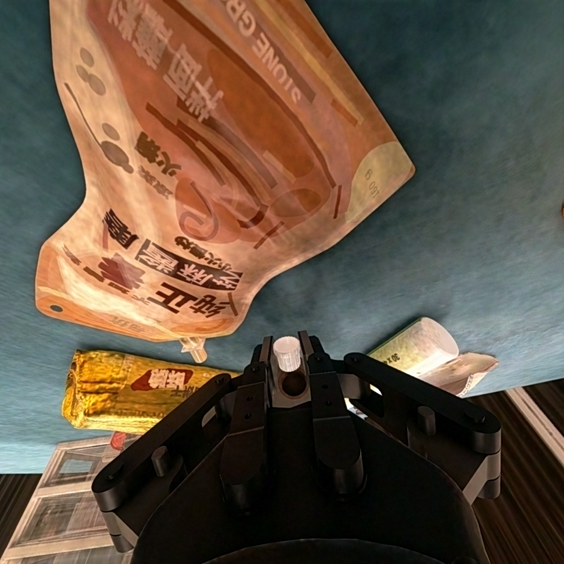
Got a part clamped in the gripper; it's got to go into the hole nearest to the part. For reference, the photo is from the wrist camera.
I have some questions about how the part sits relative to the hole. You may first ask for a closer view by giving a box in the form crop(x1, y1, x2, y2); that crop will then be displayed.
crop(260, 320, 360, 420)
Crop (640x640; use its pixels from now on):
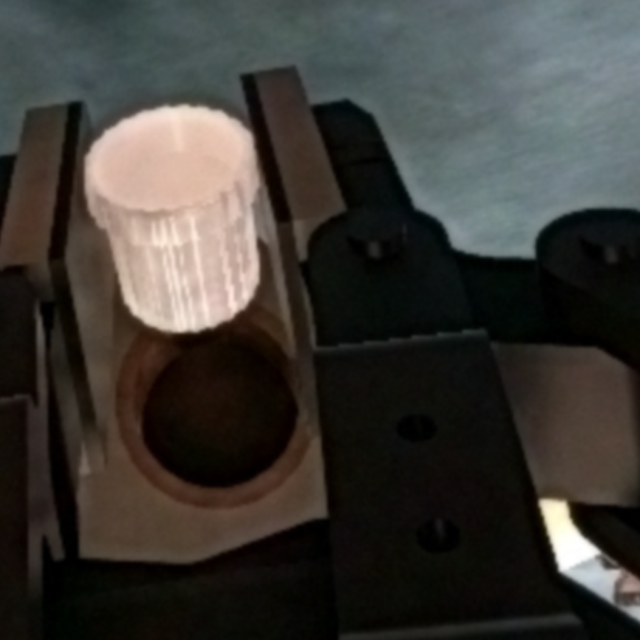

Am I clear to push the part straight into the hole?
Not yet. Swing the part's rear end 26 degrees nearer to the camera, pivoting on its leading end. Move the part 3 mm nearer to the camera. Then slide it straight in.
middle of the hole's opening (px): [215, 396]
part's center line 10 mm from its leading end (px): [178, 211]
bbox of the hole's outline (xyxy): [133, 313, 299, 487]
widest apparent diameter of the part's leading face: 140 px
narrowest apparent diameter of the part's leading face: 100 px
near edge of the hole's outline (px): [232, 486]
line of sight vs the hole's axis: 18 degrees
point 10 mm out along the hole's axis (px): [210, 368]
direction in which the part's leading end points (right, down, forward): [0.16, 0.92, 0.35]
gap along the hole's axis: 28 mm
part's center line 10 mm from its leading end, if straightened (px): [184, 245]
